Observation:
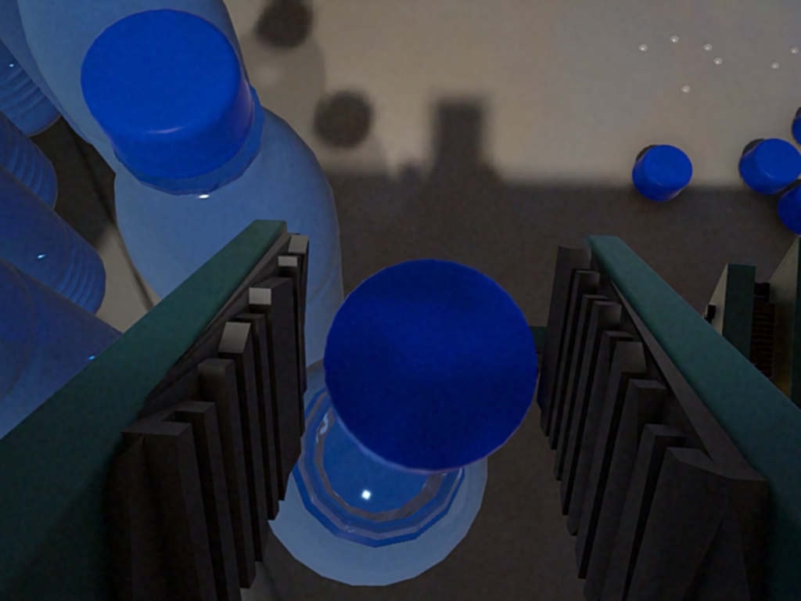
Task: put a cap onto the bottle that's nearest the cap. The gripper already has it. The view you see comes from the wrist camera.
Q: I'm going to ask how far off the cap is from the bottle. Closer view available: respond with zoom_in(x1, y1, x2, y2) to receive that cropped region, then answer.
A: zoom_in(100, 90, 600, 590)
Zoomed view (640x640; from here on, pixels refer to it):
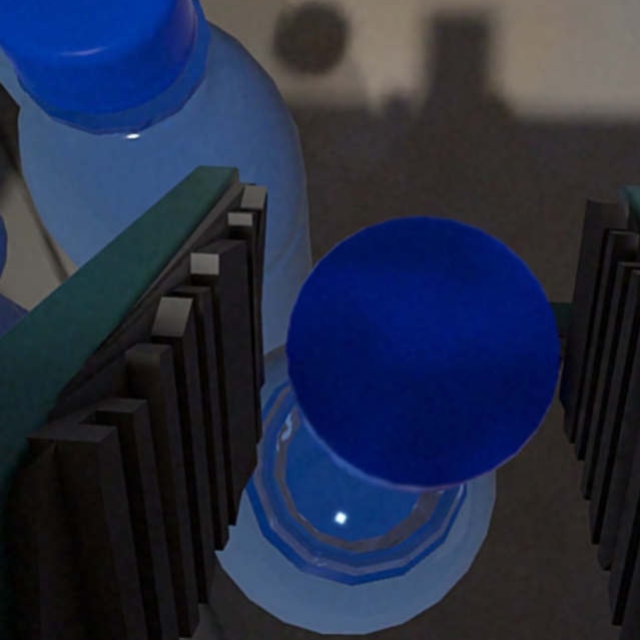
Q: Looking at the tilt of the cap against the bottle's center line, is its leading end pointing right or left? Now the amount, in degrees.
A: 1 degree right
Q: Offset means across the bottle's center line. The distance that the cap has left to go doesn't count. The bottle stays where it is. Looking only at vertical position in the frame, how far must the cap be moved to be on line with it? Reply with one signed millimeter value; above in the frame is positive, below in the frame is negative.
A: -11 mm
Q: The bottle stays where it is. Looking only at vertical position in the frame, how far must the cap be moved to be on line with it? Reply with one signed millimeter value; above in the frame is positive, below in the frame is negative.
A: -11 mm
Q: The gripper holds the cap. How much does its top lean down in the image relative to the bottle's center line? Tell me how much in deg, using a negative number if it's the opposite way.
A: 0
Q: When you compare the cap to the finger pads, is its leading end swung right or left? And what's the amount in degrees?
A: 4 degrees left
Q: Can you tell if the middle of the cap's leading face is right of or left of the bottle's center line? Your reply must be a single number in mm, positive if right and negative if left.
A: 6
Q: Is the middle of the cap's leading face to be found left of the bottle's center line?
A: no
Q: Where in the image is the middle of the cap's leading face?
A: (414, 364)
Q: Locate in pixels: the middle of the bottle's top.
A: (363, 458)
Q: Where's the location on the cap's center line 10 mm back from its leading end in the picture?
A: (422, 348)
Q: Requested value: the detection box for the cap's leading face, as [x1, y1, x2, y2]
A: [290, 247, 536, 492]
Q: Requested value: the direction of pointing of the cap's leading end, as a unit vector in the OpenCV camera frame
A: [-0.05, 0.29, 0.96]
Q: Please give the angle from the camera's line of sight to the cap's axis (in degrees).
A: 11
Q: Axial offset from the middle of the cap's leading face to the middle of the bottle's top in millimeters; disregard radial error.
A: Can't tell exactly from nearly end-on: roughly 4 to 15 mm. A look from the side would settle it.
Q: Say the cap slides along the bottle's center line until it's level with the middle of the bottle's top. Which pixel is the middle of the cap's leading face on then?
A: (409, 371)
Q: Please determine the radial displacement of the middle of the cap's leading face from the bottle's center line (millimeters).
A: 12
